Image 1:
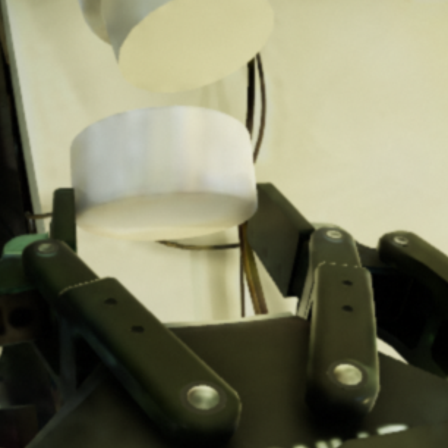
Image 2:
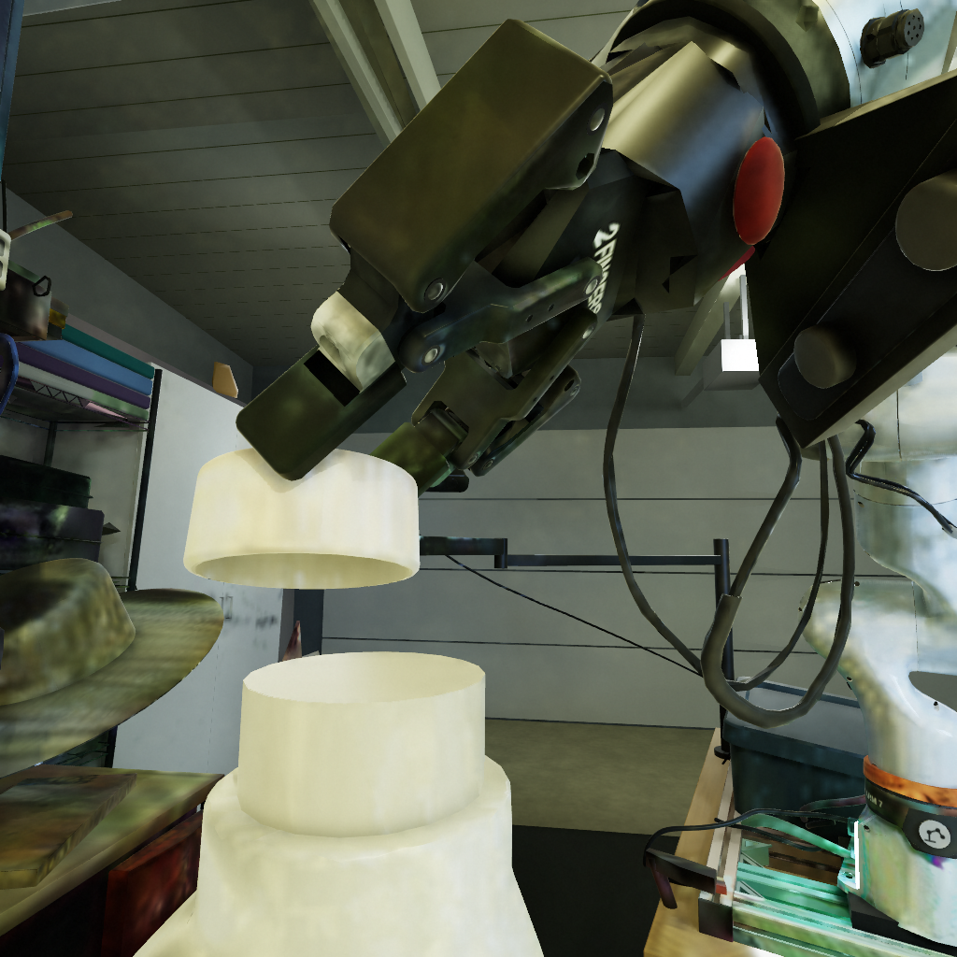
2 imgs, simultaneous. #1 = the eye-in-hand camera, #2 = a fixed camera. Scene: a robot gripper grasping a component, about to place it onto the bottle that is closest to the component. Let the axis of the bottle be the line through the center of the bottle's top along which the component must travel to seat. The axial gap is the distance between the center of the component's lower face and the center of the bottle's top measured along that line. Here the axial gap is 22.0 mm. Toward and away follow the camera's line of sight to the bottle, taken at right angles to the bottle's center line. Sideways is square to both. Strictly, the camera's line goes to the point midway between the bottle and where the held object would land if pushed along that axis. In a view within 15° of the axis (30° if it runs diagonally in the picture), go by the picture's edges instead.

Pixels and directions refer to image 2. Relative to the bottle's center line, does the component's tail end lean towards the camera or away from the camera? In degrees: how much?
away, 12.1 degrees
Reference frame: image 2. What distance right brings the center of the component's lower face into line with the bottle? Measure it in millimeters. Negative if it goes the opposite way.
16.1
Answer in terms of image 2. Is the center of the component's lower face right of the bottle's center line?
no
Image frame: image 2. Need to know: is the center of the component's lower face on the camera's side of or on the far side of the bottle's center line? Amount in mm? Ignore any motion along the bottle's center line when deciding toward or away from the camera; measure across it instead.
far side, 24.0 mm
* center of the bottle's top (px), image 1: x=198, y=45
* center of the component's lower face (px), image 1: x=160, y=145
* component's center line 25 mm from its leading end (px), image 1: x=165, y=216
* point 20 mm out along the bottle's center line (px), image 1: x=219, y=95
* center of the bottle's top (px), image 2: x=368, y=672
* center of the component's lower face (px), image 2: x=307, y=574
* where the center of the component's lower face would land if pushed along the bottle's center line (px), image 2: x=303, y=656
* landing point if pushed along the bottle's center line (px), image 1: x=142, y=92
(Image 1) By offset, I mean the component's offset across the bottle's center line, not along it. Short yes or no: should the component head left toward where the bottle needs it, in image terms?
No
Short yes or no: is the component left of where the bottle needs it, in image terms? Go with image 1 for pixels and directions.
Yes
